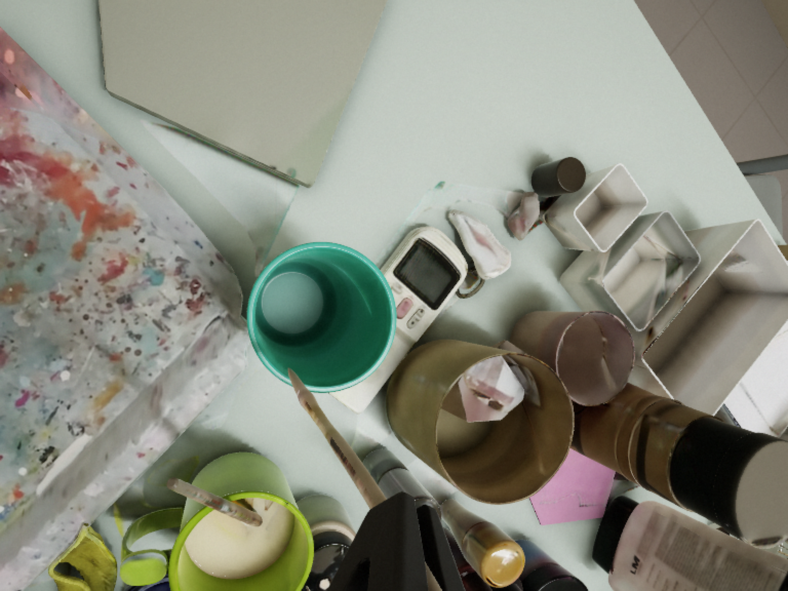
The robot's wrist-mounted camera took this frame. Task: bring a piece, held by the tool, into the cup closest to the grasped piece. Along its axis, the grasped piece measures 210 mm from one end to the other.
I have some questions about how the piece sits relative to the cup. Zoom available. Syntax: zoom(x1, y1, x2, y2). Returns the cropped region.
zoom(120, 150, 500, 530)
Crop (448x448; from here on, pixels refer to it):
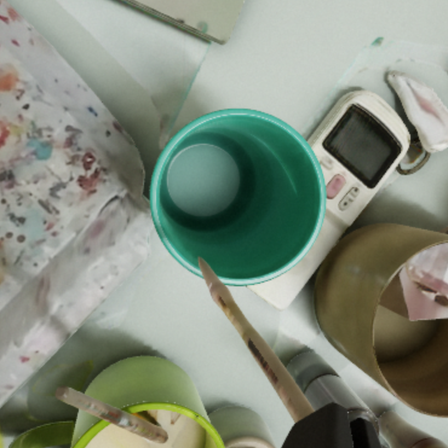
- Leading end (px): [201, 260]
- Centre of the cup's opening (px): [242, 198]
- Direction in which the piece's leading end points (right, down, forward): [-0.31, -0.08, 0.95]
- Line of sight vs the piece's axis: 15°
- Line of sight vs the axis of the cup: 13°

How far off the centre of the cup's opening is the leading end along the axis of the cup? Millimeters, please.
Can't tell exactly when looking along the axis: roughly 0 to 22 mm. A side view would help.
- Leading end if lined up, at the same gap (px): [247, 201]
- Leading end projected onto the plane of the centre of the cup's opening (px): [198, 254]

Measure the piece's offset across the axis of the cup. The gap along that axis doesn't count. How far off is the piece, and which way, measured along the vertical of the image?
26 mm toward the bottom

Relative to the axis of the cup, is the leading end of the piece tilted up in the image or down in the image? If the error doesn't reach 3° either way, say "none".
none
